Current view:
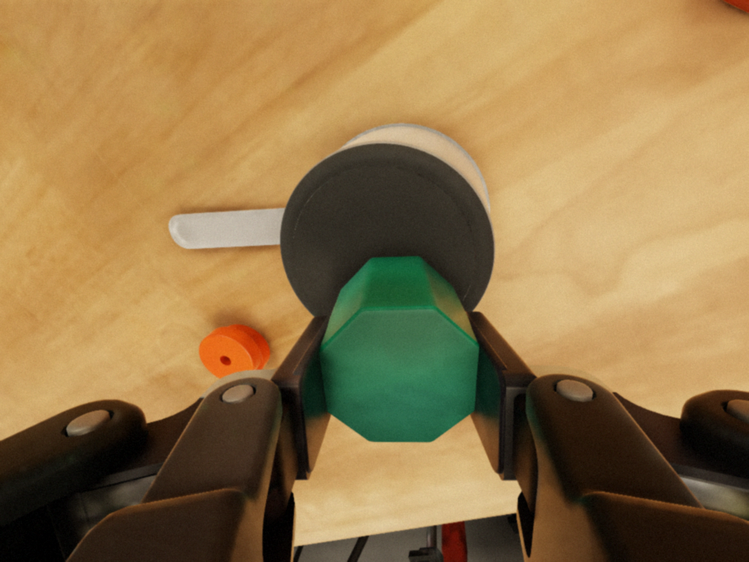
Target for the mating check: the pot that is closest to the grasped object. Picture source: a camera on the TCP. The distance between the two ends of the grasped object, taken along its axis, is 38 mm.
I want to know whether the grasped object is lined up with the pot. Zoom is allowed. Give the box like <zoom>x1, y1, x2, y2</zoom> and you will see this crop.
<zoom>190, 60, 620, 490</zoom>
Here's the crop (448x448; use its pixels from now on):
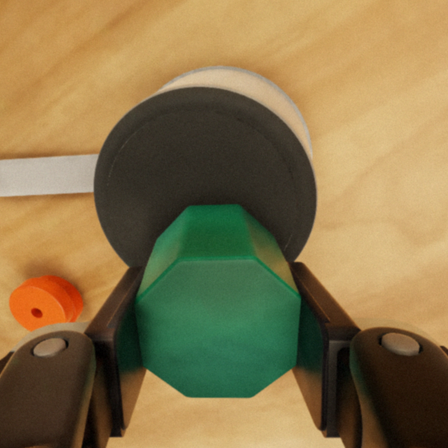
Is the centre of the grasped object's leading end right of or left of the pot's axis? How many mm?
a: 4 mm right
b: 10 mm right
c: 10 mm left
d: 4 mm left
b
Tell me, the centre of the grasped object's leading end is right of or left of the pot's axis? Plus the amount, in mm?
10 mm right
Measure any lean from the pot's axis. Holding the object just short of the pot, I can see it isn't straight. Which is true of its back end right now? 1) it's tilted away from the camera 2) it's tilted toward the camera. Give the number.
2
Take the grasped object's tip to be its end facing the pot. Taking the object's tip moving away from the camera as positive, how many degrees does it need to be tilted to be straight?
-6°
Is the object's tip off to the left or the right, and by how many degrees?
The left, 6°
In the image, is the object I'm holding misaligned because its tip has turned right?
No
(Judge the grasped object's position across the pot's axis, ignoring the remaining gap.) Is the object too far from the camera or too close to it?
Too far from the camera, by 13 mm.
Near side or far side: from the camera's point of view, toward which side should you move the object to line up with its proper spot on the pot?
Near side
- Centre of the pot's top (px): [197, 211]
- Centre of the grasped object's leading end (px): [214, 259]
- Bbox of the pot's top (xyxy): [106, 109, 297, 291]
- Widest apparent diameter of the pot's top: 194 px
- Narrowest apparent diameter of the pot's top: 179 px
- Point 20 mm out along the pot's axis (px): [185, 239]
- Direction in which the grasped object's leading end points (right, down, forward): [0.05, -0.35, 0.93]
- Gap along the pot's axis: 4 mm
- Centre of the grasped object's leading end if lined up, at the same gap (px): [195, 216]
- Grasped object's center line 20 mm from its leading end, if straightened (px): [206, 296]
